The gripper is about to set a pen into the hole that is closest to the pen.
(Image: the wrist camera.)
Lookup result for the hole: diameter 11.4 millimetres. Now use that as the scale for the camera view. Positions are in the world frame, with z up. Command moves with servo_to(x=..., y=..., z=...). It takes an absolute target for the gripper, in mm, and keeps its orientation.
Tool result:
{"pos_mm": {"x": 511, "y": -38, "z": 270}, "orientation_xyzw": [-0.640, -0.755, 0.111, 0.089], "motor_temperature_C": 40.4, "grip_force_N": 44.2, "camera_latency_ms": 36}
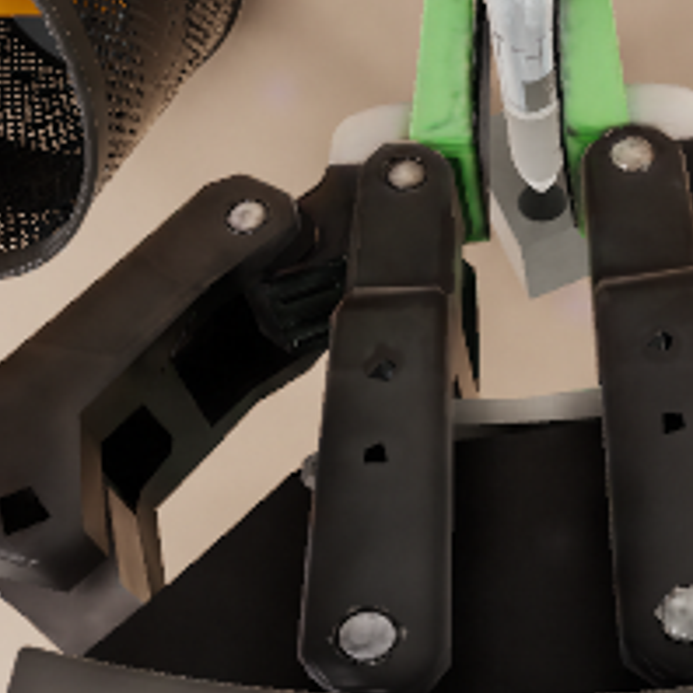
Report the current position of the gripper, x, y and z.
{"x": 511, "y": -38, "z": 270}
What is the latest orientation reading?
[-0.640, -0.755, 0.111, 0.089]
